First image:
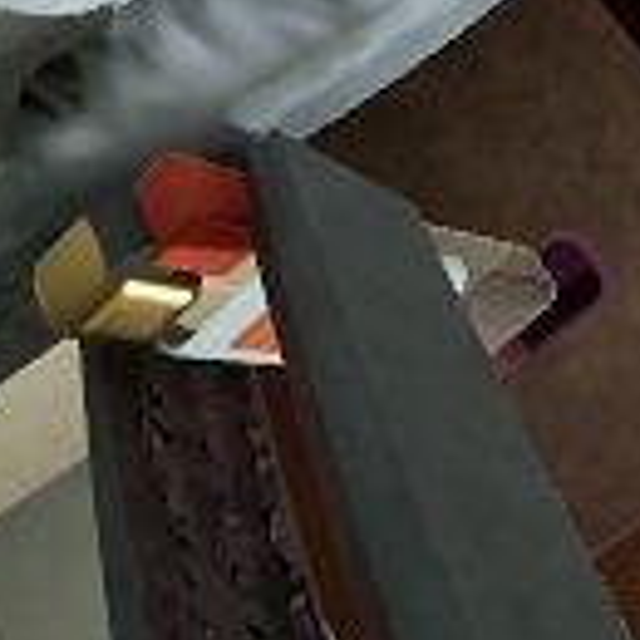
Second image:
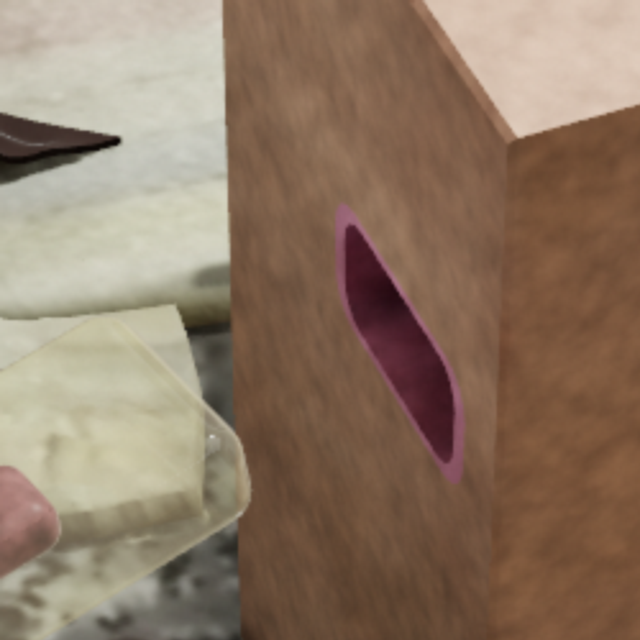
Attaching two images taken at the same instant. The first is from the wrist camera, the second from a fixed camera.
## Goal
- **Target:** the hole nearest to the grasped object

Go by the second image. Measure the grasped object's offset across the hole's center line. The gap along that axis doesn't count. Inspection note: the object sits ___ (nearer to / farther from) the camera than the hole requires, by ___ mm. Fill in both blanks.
Nearer to, 2.7 mm
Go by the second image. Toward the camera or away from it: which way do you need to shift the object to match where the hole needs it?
Away
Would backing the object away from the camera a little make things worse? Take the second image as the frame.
No
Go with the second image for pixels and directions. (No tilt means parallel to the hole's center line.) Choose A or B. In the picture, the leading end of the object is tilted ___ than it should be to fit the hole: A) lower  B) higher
B
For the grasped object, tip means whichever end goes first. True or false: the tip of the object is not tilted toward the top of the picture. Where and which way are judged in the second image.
False
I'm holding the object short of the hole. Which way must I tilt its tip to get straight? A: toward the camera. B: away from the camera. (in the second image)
A
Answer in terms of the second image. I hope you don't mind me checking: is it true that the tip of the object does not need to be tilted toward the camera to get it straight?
No
